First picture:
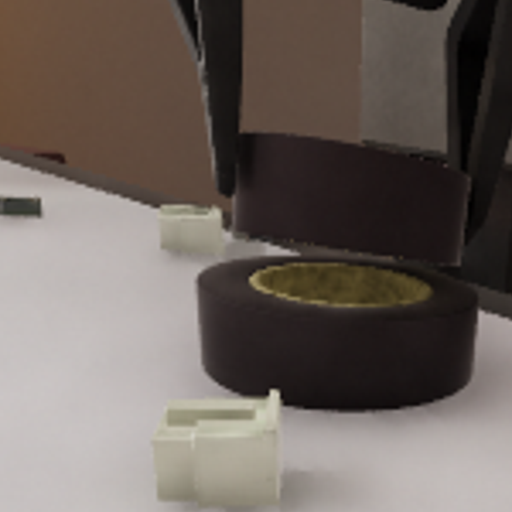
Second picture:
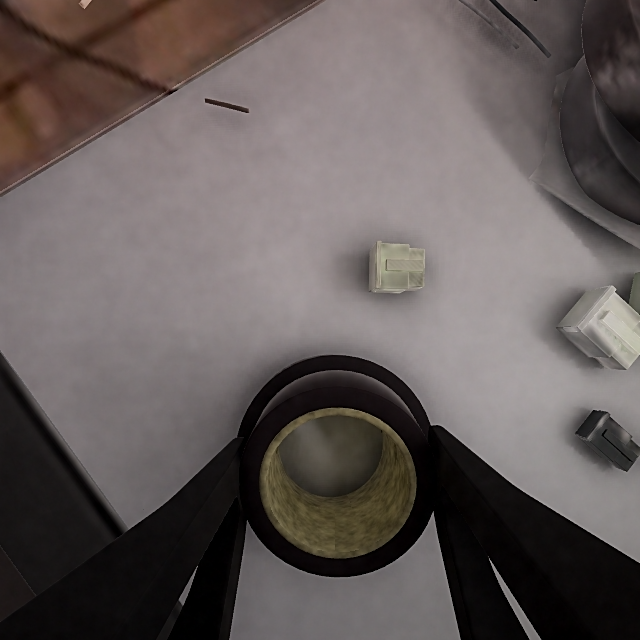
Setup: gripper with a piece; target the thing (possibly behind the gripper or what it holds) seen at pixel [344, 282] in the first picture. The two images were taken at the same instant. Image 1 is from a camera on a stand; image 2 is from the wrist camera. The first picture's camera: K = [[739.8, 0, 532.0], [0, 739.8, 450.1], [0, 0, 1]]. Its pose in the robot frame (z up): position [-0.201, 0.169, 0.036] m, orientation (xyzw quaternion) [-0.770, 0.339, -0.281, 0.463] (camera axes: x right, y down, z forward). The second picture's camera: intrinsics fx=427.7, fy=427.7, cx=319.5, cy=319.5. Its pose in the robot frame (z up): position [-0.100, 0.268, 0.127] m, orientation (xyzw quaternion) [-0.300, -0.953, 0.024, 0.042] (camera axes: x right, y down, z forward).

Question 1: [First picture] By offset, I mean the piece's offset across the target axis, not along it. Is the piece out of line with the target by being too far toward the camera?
Yes

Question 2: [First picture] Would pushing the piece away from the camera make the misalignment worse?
No

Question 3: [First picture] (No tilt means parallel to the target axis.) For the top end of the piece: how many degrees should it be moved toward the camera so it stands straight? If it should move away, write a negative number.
+10°

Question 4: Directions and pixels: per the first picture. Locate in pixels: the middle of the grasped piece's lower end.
[350, 250]

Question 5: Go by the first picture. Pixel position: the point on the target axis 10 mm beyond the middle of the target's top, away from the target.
[344, 237]

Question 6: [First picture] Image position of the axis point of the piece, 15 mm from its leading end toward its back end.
[356, 178]

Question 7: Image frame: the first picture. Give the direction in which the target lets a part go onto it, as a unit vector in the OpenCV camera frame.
[-0.12, 0.90, 0.41]

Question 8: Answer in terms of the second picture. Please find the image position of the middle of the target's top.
[336, 457]

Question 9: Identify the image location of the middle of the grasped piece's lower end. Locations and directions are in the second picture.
[336, 452]

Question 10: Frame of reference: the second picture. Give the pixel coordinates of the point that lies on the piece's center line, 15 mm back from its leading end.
[337, 477]

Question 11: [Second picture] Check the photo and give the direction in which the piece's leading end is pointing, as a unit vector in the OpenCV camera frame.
[0.03, -0.10, 0.99]

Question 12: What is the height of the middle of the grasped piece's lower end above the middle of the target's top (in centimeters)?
0.78 cm

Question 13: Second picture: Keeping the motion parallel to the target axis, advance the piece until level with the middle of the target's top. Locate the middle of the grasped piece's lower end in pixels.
[333, 446]

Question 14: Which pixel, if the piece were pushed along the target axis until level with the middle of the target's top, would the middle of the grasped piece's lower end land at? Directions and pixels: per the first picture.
[349, 286]

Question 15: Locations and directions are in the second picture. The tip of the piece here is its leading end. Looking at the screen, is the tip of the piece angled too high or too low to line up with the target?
Too high

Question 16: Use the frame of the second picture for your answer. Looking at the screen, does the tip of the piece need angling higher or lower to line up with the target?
Lower

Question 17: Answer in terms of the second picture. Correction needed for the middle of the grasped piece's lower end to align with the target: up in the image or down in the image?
down

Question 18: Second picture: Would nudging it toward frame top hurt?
Yes
